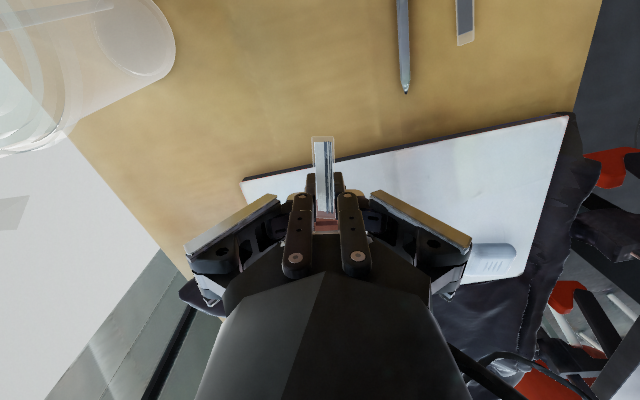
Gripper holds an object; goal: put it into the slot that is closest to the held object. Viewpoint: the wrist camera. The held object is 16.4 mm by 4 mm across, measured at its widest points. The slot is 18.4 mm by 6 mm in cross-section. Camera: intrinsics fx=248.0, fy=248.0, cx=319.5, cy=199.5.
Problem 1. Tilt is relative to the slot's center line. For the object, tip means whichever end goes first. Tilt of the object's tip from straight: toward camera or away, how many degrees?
Toward, 7°
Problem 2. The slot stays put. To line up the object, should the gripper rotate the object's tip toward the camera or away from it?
Rotate the tip 7° away from the camera.
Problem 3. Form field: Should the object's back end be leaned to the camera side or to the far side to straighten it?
The back end should be leaned 7° to the camera side.
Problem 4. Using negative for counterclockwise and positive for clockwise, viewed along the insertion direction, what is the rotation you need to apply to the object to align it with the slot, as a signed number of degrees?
-12°
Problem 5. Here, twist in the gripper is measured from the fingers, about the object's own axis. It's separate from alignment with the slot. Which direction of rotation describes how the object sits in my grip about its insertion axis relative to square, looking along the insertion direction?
Clockwise
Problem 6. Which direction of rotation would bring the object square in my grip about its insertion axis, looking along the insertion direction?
Counterclockwise
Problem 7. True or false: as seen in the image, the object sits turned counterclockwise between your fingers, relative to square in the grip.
False
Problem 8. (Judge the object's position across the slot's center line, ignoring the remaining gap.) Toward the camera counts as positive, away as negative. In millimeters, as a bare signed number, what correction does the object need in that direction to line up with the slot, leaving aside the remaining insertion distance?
2.1
